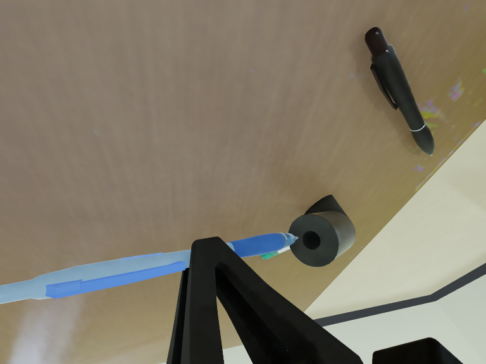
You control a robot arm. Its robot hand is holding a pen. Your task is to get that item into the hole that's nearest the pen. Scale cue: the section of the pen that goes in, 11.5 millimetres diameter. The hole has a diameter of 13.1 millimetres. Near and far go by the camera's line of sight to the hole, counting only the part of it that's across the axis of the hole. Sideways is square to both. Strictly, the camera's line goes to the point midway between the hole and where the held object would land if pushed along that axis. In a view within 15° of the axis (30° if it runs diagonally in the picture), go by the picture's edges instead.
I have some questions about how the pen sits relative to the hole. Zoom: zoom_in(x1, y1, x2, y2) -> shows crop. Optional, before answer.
zoom_in(240, 180, 340, 280)
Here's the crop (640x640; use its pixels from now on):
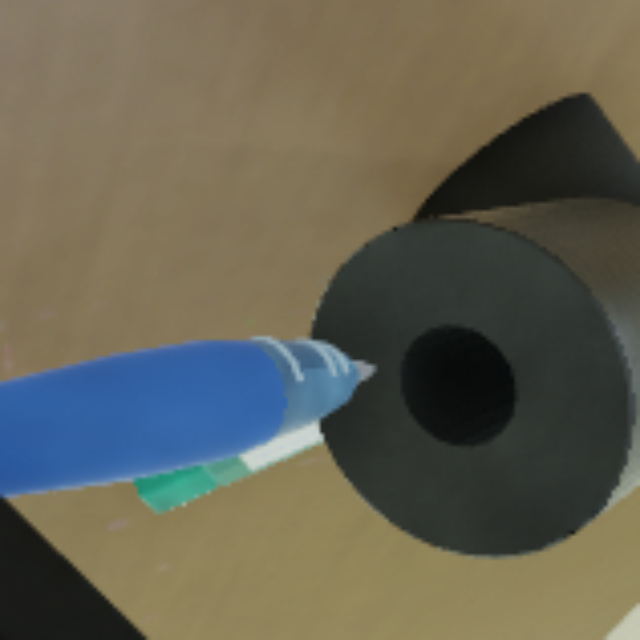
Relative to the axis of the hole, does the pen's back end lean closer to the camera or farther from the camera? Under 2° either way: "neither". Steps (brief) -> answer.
If it were straight, the pen would be seen about 26° from end-on
It's seen about 41° from end-on
Its back end leans 41 - 26 = 15° farther from the camera, so its leading end points closer to the camera
=> farther
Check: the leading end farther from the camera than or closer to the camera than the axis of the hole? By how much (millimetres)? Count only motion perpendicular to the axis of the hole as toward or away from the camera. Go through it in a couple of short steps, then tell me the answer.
Leading end at x=372, y=368, hole at x=456, y=385
Gap along the axis ≈ 9.3 mm
Pushed straight in, it lands at x=406, y=357
Its miss has a component of 34.6 px farther from the camera
Scale that way ≈ 8.24 px/mm
Offset = 34.6 / 8.24 = 4.2 mm
=> 4.2 mm farther
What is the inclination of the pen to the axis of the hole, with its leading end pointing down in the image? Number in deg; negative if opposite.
5
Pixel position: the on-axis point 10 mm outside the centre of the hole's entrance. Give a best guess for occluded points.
x=421, y=399
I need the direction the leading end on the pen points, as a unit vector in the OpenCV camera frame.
[0.81, 0.03, 0.59]
